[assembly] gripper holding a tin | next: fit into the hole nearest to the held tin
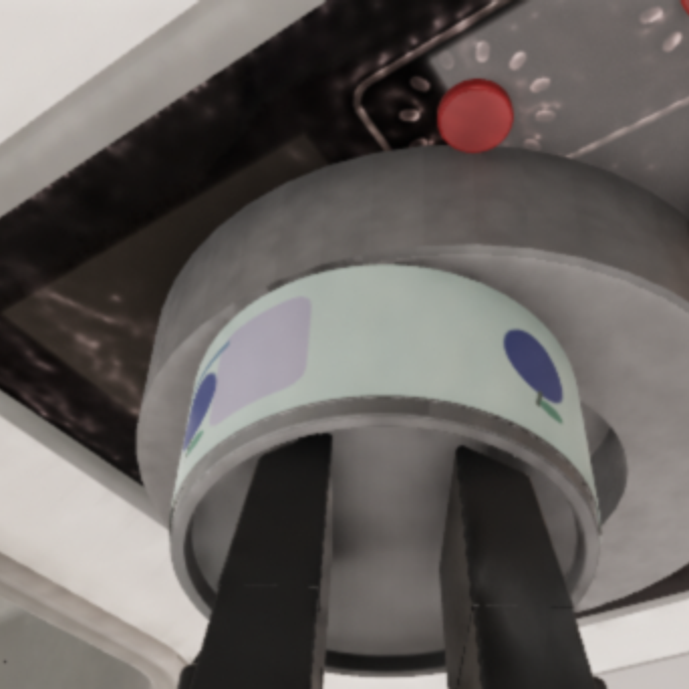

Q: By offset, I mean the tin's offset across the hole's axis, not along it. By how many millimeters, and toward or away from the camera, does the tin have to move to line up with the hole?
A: 25.8 mm away from the camera.
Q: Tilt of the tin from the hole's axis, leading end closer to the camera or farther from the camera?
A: farther
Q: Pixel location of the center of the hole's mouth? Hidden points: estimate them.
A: (448, 489)
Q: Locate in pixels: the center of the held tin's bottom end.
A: (385, 424)
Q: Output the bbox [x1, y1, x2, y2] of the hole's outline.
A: [274, 369, 627, 578]
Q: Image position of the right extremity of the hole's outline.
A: (625, 488)
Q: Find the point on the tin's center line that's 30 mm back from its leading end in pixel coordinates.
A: (384, 568)
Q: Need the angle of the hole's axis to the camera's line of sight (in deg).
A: 54 degrees
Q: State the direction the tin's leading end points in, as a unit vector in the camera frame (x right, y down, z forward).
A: [0.01, -0.76, 0.64]
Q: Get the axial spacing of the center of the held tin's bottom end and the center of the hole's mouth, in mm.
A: 5.2 mm
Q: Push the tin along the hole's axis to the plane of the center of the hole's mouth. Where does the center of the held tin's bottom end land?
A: (385, 401)
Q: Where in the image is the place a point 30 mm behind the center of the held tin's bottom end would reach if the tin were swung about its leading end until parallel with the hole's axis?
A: (381, 579)
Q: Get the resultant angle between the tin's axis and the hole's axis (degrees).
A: 6 degrees
